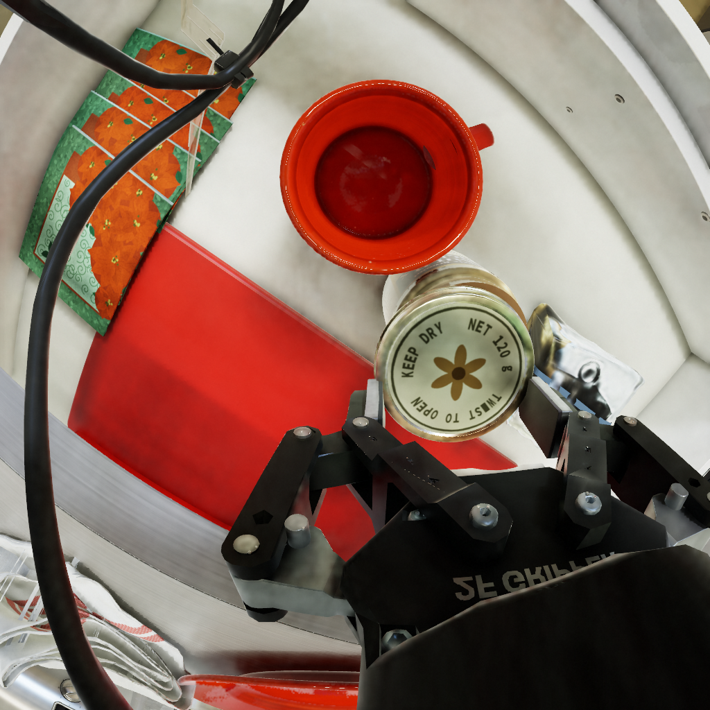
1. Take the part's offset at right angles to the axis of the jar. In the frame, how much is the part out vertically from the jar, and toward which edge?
1.8 mm, toward the bottom edge
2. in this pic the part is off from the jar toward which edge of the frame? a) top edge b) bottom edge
b
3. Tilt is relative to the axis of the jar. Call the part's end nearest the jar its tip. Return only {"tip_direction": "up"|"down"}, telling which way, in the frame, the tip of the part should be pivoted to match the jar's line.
{"tip_direction": "up"}
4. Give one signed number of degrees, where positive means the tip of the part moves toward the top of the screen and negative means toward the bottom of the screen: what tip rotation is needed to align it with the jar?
5
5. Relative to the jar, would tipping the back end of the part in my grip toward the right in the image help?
Yes
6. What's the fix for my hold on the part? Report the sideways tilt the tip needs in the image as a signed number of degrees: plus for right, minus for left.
-3°
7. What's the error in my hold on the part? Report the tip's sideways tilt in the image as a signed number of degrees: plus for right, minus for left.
3°
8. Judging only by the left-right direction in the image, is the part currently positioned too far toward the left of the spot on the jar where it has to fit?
Yes
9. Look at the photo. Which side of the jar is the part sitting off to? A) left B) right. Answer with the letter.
A
